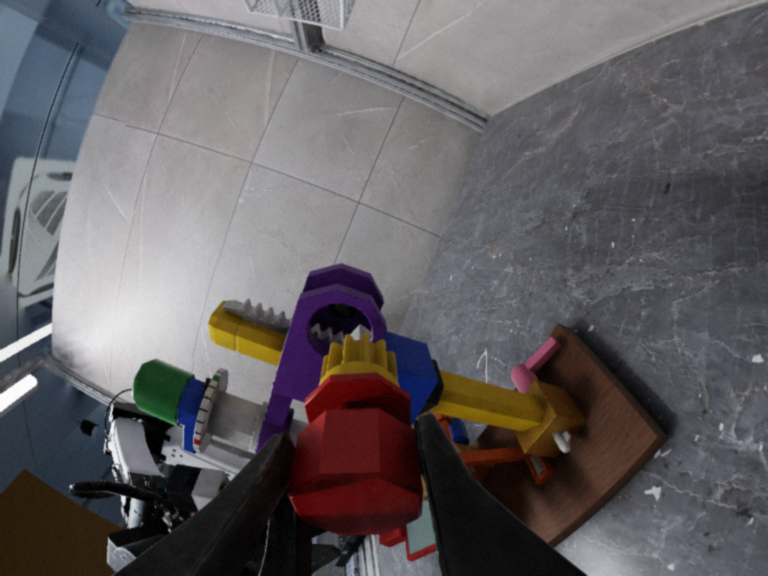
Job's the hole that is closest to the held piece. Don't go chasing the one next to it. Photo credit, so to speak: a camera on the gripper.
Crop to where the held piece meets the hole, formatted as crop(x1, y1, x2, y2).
crop(290, 270, 410, 390)
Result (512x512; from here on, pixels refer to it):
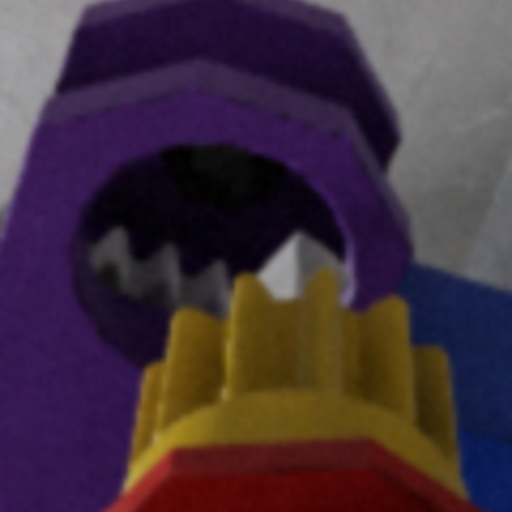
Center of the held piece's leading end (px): (303, 256)
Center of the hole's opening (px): (226, 153)
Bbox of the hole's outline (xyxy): [185, 116, 266, 189]
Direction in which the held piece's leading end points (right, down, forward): [-0.04, -0.43, 0.90]
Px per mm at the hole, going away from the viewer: 7.5
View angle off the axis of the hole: 26.0 degrees
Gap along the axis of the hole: 32.3 mm
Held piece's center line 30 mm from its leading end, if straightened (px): (303, 434)
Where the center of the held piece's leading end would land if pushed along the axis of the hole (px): (303, 121)
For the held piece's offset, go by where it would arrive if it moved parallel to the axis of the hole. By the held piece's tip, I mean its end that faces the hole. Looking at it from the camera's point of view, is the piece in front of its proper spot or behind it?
front
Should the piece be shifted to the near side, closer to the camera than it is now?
No
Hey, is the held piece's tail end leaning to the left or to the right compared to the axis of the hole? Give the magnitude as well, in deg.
Left, 0.8 degrees
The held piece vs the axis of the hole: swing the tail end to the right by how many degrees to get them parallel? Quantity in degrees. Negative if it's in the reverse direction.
0.8
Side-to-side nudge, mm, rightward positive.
-9.0 mm
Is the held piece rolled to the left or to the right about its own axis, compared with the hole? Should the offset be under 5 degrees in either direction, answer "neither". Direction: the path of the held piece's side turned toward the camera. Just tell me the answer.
Right
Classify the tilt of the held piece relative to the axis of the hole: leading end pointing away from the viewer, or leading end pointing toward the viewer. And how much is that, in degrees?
Toward, 2.8 degrees
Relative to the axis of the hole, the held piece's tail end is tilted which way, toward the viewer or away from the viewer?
Away
